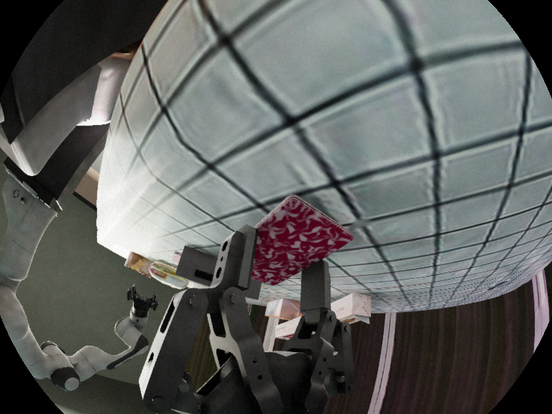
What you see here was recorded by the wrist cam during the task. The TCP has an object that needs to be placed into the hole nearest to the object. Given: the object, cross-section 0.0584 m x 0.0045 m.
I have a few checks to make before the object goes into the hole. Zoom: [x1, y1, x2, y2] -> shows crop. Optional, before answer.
[190, 170, 410, 390]
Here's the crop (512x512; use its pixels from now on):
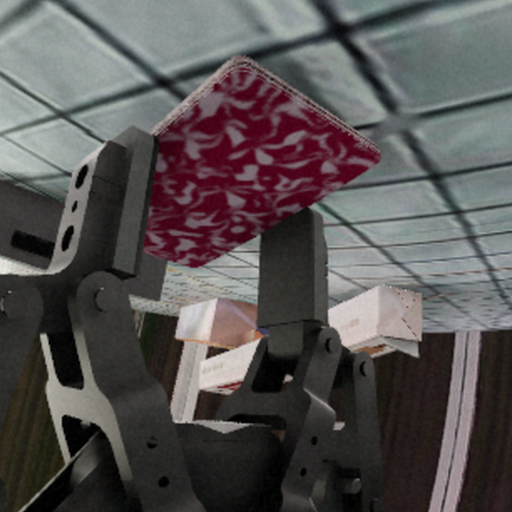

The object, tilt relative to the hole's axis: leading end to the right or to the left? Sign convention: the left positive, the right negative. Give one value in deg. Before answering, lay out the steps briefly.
Leading end at (131, 243)
50 mm back along its center line: (223, 182)
If it were straight, that would be at (195, 224)
The difference has a component of 34.2 px to the right
At about 3.15 px/mm, that's 34.2 / 3.15 = 10.9 mm
Its back end leans asin(10.9 / 50) = 13° that way, so its leading end points to the left
Answer: 13

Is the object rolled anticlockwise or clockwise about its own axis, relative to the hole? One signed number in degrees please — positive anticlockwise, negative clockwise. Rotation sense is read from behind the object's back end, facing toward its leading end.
1

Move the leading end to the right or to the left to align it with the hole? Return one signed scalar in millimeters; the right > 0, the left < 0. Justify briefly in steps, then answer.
Leading end at (131, 243), hole at (68, 256)
Gap along the axis ≈ 89.5 mm
Pushed straight in, it lands at (74, 258)
Its miss has a component of 6.2 px to the right
Scale that way ≈ 1.83 px/mm
Offset = 6.2 / 1.83 = 3.4 mm
Answer: -3.4

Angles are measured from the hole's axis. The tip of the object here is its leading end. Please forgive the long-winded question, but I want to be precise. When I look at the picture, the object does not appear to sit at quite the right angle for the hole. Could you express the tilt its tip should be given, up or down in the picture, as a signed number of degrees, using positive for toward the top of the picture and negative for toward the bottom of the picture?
+16°

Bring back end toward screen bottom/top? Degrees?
Toward screen bottom, 16°
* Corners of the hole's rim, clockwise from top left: (14, 229), (124, 264), (121, 280), (9, 245)
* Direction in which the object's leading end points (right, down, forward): [-0.63, 0.57, 0.53]
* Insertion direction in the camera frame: [-0.47, 0.39, 0.79]
